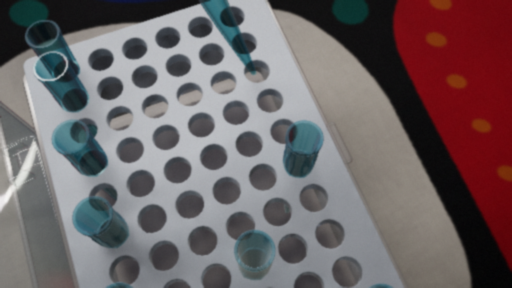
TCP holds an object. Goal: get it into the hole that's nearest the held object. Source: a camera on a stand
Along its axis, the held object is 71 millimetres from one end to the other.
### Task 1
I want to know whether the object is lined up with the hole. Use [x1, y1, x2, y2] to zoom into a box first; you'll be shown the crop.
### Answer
[200, 0, 320, 120]
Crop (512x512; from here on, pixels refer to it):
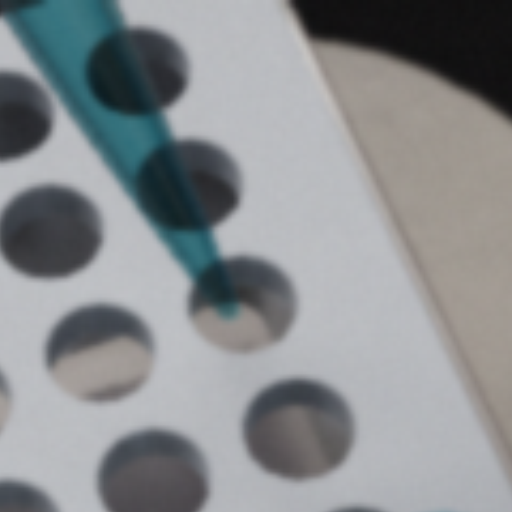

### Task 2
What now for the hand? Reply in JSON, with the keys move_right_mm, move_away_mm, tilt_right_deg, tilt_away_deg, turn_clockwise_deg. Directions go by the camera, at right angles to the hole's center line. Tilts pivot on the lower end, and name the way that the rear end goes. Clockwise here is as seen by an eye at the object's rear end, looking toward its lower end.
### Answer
{"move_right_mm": 0.9, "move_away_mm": 1.4, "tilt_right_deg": 17, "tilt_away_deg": -4, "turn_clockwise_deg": 0}
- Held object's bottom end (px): (230, 312)
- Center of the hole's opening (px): (243, 304)
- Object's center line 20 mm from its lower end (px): (133, 138)
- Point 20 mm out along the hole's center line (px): (242, 138)
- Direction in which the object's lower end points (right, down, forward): [0.29, 0.41, 0.86]
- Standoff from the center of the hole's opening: 1.3 mm
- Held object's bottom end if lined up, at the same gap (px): (243, 294)
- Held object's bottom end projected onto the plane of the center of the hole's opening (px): (230, 321)
